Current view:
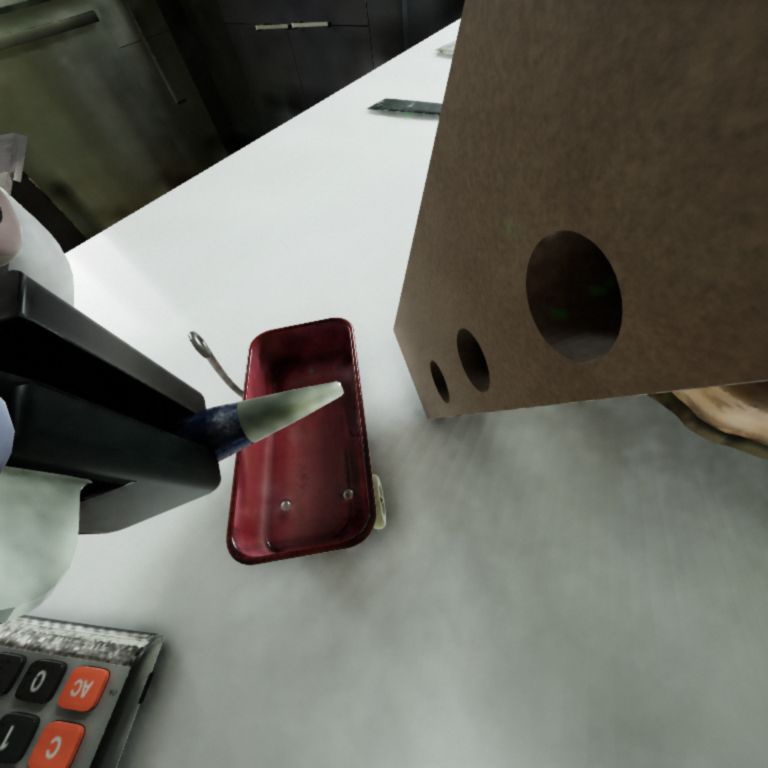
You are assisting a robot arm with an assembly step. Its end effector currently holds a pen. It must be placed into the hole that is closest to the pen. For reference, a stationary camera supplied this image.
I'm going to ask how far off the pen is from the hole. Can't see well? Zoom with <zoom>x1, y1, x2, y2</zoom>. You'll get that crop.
<zoom>130, 120, 590, 580</zoom>
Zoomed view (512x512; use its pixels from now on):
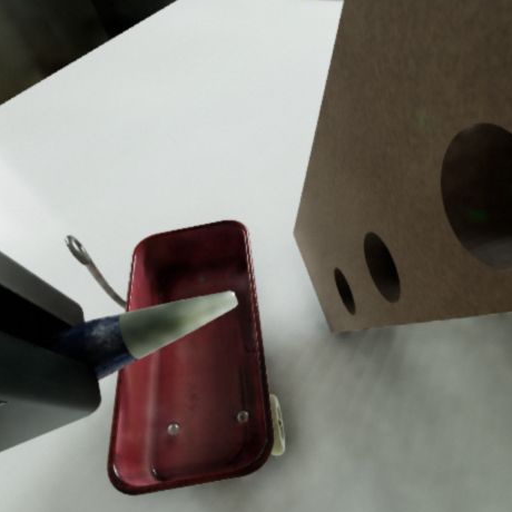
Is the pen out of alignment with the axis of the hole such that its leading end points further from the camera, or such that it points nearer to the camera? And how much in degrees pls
0 degrees
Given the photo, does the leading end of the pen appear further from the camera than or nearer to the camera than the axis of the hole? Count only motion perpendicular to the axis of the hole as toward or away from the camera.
nearer
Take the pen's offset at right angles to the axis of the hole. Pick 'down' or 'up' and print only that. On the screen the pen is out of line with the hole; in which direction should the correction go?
down
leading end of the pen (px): (235, 297)
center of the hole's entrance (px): (380, 268)
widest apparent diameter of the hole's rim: 76 px
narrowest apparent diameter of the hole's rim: 26 px
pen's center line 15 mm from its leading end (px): (153, 327)
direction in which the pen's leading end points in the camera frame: [0.94, -0.34, 0.07]
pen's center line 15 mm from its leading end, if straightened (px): (153, 327)
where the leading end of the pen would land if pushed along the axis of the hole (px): (393, 240)
